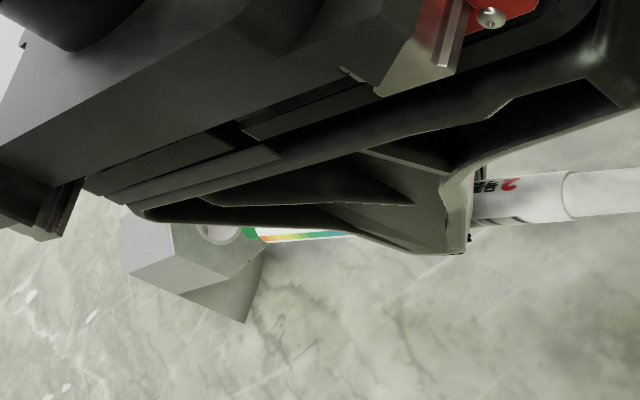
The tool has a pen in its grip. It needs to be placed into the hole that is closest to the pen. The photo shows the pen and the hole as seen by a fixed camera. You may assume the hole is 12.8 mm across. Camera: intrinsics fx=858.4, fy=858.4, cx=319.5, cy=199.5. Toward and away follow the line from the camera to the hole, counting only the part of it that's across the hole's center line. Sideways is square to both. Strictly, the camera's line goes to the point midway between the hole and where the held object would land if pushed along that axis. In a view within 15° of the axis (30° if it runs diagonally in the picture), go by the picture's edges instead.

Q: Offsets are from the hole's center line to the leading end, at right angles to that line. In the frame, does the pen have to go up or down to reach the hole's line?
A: It has to go up in the frame.

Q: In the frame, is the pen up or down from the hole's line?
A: It's down from the line in the frame.

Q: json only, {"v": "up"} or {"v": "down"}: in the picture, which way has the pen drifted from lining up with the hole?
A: {"v": "down"}

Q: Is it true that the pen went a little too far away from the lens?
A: Yes

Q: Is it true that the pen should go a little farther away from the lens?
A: No

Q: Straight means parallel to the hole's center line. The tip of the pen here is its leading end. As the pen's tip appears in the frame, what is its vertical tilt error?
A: Tip tilted up

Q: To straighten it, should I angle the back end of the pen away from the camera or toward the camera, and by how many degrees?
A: Toward the camera, 10 degrees

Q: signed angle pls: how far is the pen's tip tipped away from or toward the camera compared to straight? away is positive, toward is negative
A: -10°

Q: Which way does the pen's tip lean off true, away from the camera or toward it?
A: Toward
